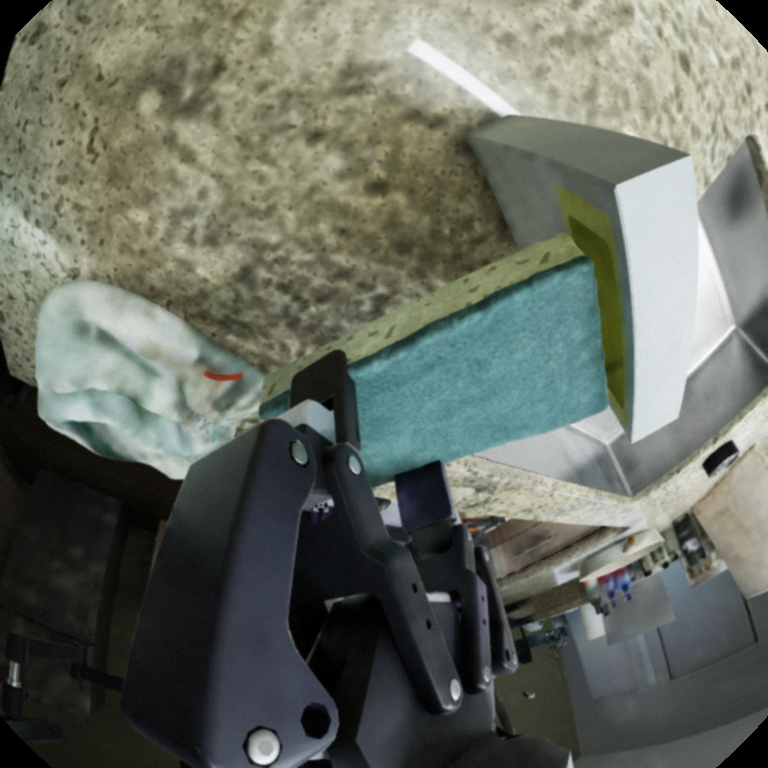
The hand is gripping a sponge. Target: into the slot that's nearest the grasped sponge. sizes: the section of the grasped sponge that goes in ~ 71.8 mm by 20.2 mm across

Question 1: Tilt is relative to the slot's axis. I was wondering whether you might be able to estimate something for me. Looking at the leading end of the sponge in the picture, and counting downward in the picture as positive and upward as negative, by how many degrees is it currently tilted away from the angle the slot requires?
+4°
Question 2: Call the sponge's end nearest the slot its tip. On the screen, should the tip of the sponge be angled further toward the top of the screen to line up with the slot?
Yes
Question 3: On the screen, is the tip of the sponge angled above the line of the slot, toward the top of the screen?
No
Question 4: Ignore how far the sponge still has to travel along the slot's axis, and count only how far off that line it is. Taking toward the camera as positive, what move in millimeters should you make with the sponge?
3 mm
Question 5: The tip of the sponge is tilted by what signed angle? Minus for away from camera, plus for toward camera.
+4°
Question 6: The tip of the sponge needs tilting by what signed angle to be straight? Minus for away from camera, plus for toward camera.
-4°
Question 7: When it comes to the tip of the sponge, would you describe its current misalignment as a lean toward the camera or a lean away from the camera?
Toward
